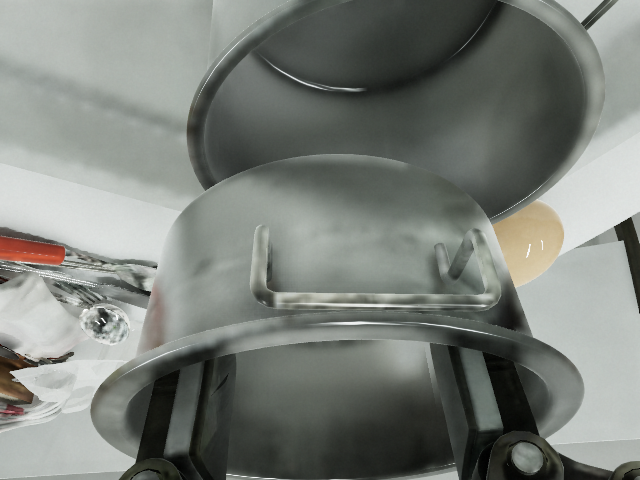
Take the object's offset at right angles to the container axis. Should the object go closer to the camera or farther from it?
Closer
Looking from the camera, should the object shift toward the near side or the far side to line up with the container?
Near side
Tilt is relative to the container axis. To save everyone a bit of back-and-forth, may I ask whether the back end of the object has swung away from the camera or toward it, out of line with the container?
Toward
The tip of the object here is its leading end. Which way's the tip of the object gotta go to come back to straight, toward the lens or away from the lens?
Toward
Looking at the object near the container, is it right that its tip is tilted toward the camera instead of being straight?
No
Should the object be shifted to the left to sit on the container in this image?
No
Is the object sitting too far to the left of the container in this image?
Yes
